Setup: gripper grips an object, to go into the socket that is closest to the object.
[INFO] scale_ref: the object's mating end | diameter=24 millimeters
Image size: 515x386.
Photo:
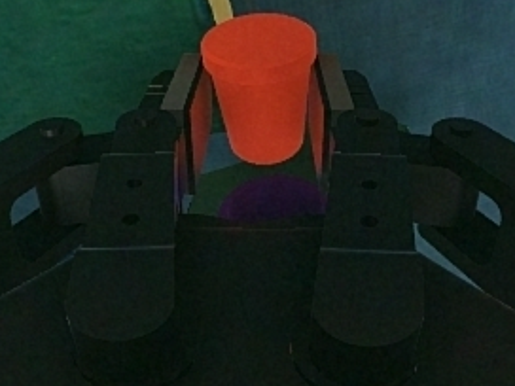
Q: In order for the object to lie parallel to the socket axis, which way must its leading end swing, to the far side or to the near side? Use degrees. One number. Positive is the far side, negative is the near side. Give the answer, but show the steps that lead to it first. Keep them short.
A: If it were straight, the object would be seen about 50° from end-on
It's seen about 52° from end-on
Its rear end leans 52 - 50 = 2° to the far side, so its leading end points to the near side
So: 2
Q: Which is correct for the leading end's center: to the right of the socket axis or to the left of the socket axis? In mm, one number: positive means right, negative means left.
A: -0.8
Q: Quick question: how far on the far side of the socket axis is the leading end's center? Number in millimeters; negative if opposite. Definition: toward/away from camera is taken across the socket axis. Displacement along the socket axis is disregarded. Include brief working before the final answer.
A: Leading end at [266, 142], socket at [275, 213]
Gap along the axis ≈ 17.9 mm
Pushed straight in, it lands at [270, 187]
Its miss has a component of 26.7 px to the far side
Scale that way ≈ 2.4 px/mm
Offset = 26.7 / 2.4 = 11.1 mm
So: 11.1
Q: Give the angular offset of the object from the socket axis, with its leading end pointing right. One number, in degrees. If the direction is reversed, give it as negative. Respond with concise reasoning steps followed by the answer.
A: Leading end at [266, 142]
30 mm back along its center line: [259, 50]
If it were straight, that would be at [259, 52]
The difference has a component of 0.2 px right
At about 3.93 px/mm, that's 0.2 / 3.93 = 0.1 mm
Its rear end leans asin(0.1 / 30) = 0° that way
So: 0
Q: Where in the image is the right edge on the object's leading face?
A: [303, 139]
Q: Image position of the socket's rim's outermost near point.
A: [278, 250]
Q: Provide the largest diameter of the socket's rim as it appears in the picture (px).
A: 96
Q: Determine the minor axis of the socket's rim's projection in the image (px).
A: 69
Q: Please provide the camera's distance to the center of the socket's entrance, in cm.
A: 16.6 cm
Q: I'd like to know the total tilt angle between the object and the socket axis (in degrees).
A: 2
